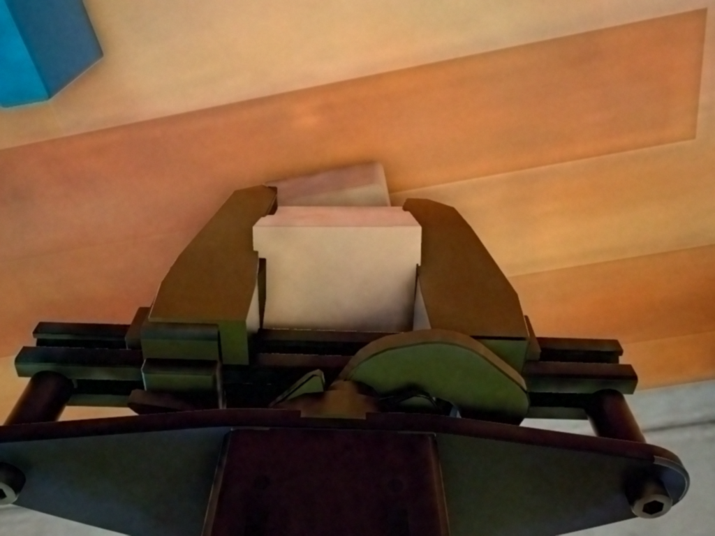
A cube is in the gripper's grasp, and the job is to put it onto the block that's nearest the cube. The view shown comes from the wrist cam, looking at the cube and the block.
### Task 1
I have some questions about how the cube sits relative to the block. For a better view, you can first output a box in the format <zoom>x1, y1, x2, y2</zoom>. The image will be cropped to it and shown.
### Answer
<zoom>130, 90, 430, 390</zoom>
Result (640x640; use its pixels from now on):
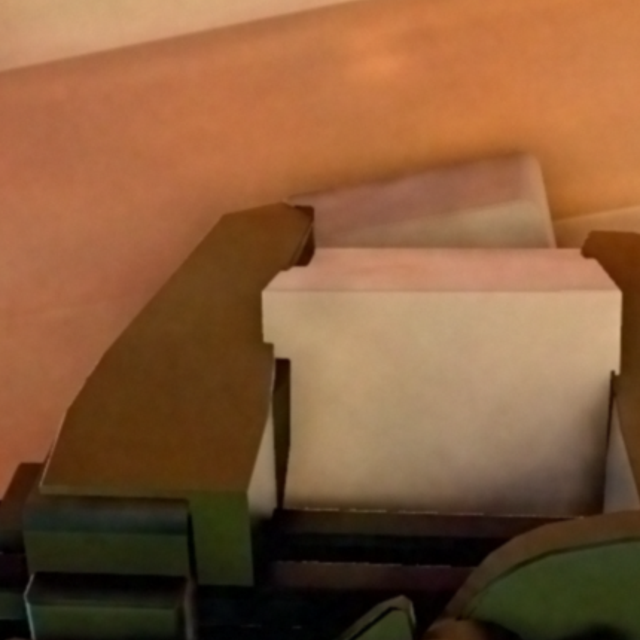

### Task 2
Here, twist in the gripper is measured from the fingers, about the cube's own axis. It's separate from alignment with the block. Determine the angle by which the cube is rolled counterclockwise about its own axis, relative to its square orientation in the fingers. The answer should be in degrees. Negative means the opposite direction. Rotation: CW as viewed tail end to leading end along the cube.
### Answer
2.0

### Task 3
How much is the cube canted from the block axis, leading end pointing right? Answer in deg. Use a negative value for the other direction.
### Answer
-0.1

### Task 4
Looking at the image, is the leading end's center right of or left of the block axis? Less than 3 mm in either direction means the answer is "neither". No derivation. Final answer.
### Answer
neither

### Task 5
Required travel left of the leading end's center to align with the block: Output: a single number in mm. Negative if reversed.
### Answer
2

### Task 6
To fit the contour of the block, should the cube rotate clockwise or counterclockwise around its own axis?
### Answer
Counterclockwise

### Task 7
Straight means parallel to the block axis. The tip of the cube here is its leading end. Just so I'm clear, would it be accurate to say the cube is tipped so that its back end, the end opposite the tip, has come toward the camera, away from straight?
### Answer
Yes
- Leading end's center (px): (444, 384)
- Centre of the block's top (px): (428, 345)
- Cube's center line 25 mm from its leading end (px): (442, 447)
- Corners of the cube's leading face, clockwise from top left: (300, 247), (588, 248), (582, 515), (306, 515)
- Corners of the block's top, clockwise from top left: (255, 253), (540, 200), (587, 430), (329, 472)
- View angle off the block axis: 32.0 degrees
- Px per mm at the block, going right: 9.2
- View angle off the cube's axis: 12.6 degrees
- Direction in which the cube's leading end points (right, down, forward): [-0.02, -0.21, 0.98]
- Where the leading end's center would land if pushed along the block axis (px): (446, 347)
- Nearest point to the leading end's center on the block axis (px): (425, 382)
